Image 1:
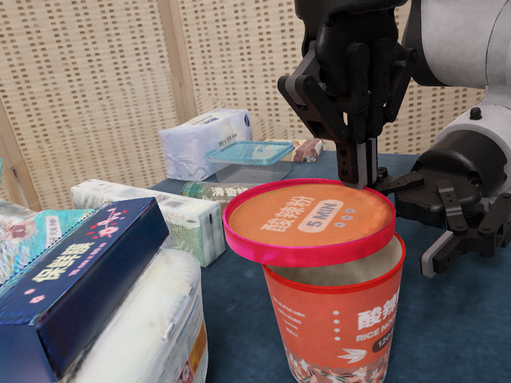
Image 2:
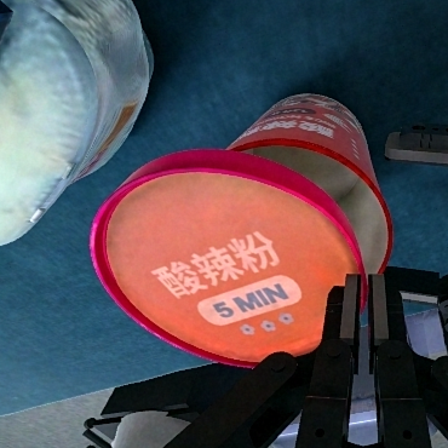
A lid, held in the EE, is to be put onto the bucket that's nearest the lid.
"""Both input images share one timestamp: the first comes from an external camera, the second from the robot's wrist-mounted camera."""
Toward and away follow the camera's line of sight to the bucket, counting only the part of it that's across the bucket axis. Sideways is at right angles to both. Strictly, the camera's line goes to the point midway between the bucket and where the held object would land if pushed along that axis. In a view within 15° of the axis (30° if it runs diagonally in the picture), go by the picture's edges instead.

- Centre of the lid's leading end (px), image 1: (307, 225)
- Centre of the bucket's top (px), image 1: (329, 245)
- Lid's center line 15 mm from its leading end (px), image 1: (305, 206)
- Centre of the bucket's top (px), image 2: (288, 242)
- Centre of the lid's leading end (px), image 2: (241, 270)
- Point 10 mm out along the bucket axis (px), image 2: (285, 254)
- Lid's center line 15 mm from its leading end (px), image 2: (232, 291)
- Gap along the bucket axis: 24.1 mm
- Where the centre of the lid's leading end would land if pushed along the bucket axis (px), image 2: (252, 239)
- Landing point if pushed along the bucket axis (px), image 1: (309, 254)
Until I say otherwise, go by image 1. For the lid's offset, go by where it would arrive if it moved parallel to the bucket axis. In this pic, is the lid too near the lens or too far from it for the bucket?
Too near
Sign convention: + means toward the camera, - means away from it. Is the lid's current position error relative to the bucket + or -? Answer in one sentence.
The error is +.
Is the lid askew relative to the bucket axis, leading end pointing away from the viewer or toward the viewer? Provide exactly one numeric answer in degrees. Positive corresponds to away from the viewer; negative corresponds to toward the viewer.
0
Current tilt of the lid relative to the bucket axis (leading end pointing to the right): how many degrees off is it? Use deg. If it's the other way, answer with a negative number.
1
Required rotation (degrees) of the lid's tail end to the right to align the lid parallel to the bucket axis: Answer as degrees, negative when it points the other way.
1
